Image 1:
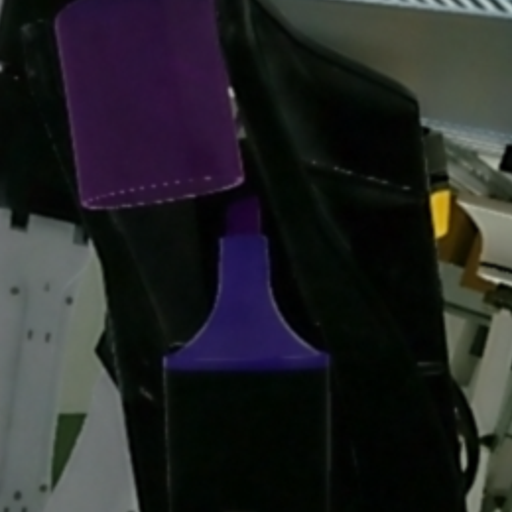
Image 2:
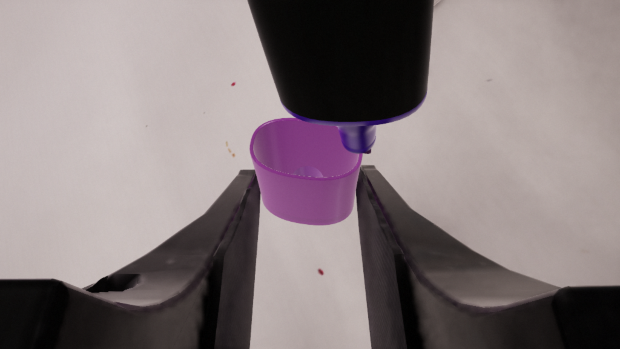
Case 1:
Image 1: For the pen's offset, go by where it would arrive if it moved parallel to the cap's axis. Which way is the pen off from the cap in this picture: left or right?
right
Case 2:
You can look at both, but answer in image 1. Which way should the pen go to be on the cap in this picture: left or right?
left
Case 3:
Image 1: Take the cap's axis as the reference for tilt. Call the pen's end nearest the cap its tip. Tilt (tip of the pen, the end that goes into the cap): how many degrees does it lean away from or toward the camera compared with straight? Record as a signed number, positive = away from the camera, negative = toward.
-3°
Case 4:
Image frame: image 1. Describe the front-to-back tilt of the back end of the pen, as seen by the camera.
Leaning away from the camera
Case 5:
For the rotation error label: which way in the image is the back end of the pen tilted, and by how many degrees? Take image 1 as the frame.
Left, 7°
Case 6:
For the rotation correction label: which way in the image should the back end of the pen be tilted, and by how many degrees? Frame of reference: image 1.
Right, 7°
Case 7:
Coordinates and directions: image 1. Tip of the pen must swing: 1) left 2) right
1
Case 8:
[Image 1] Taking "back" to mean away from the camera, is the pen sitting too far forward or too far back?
too far forward
